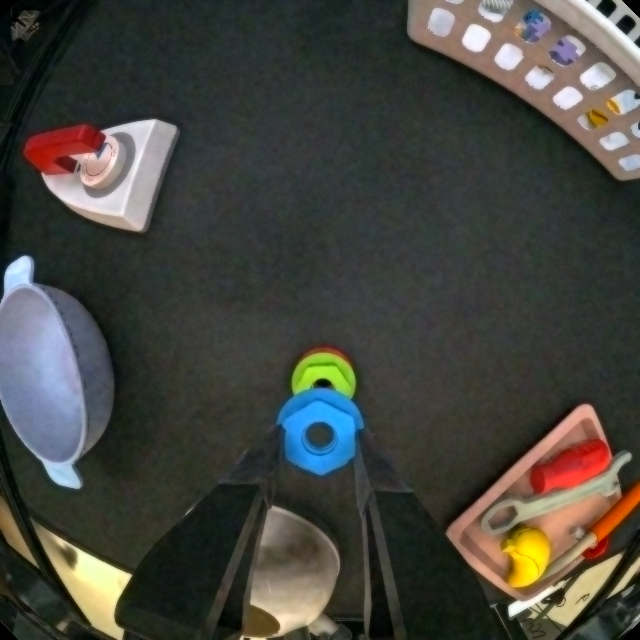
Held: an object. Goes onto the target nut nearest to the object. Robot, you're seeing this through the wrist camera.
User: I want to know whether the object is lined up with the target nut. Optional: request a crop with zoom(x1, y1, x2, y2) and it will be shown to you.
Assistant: zoom(250, 360, 430, 540)
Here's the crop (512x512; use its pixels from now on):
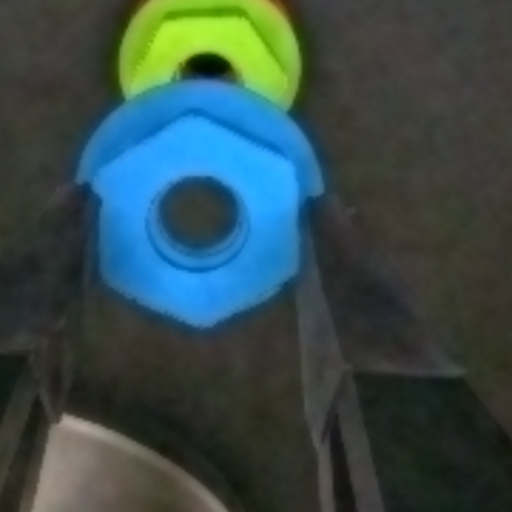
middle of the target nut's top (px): (207,87)
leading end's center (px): (198,200)
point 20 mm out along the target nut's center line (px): (203,125)
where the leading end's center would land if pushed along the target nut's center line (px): (206,119)
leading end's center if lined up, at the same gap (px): (199,160)
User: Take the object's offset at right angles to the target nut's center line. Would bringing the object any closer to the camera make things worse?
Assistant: No
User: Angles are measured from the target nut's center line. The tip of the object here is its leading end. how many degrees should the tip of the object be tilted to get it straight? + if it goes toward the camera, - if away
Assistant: +11°
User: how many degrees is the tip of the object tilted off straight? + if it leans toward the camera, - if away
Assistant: -11°
